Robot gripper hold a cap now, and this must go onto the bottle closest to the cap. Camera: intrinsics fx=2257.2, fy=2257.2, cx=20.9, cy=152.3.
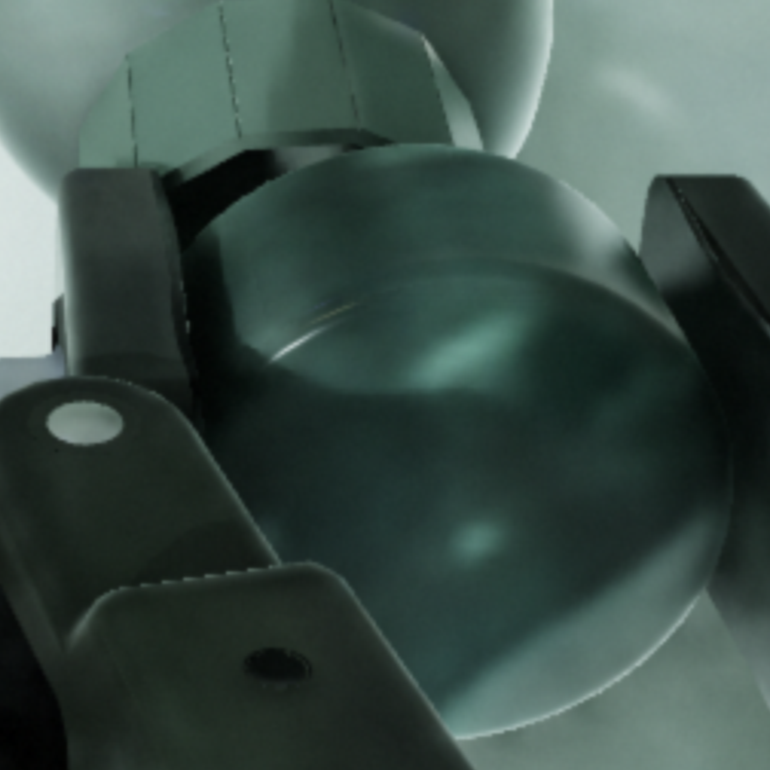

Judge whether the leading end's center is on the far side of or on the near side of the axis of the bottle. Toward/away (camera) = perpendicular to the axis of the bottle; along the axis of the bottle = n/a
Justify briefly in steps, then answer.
Leading end at (396, 357), bottle at (298, 307)
Gap along the axis ≈ 5.7 mm
Pushed straight on, it lands at (385, 310)
Its miss has a component of 19.6 px to the far side
Scale that way ≈ 10.37 px/mm
Offset = 19.6 / 10.37 = 1.9 mm
Final answer: Far side
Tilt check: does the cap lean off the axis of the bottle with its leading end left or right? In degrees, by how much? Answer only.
Left, 3°
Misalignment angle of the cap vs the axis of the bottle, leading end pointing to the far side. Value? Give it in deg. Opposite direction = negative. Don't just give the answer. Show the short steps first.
Leading end at (396, 357)
20 mm back along its center line: (450, 499)
If it were straight, that would be at (441, 546)
The difference has a component of 40.9 px to the near side
At about 11.08 px/mm, that's 40.9 / 11.08 = 3.7 mm
Its back end leans asin(3.7 / 20) = 11° that way, so its leading end points to the far side
Final answer: +11
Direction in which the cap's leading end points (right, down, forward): [-0.02, -0.38, 0.92]
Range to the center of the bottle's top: 17.3 cm
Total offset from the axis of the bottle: 6.6 mm
